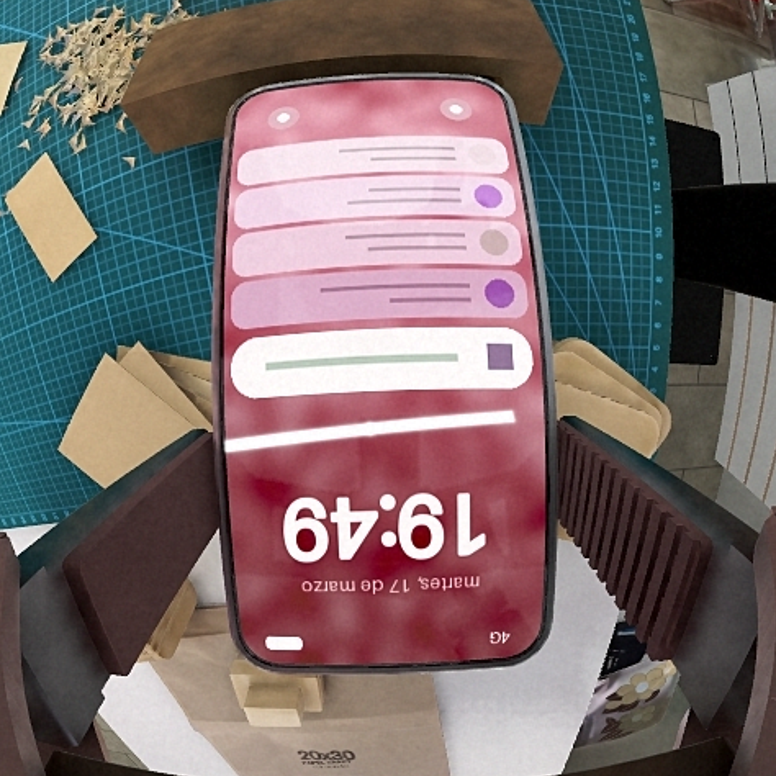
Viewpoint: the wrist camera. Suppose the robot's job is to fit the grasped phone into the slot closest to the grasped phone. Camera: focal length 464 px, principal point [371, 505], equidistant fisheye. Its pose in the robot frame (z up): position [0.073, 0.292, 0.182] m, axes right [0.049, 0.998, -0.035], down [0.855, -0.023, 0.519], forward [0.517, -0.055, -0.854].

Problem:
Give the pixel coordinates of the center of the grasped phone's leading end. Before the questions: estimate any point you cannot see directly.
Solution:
[369, 84]
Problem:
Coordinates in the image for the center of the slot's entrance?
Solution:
[374, 88]
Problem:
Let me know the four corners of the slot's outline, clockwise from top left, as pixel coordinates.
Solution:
[243, 89], [505, 77], [499, 104], [253, 115]
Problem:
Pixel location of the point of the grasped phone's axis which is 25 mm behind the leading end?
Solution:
[372, 149]
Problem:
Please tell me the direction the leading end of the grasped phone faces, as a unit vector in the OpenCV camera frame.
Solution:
[-0.04, -0.99, -0.12]
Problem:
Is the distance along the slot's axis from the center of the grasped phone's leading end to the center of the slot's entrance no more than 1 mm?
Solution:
No
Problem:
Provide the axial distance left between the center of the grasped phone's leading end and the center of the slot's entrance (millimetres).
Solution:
9.6 mm
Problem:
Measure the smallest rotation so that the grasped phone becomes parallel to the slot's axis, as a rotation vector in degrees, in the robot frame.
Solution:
[0, -8, -1]
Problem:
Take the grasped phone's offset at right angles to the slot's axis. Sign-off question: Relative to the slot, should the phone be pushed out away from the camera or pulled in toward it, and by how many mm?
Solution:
Out away from the camera, 8.9 mm
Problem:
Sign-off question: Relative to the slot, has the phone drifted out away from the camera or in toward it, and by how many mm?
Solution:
In toward the camera, 8.9 mm
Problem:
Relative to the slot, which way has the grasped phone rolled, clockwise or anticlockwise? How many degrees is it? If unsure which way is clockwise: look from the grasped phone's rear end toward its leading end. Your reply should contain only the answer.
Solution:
Clockwise, 1.0 deg
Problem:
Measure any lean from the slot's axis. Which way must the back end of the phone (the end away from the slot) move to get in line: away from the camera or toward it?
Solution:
Toward it
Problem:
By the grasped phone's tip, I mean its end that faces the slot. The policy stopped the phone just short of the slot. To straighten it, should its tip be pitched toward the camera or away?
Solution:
Its tip should be pitched away from the camera.
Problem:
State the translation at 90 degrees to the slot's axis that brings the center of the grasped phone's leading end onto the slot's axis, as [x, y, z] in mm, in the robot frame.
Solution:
[4.8, 1.0, -7.5]
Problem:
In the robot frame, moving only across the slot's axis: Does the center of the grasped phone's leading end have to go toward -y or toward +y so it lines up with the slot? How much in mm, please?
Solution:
+y, 1.0 mm
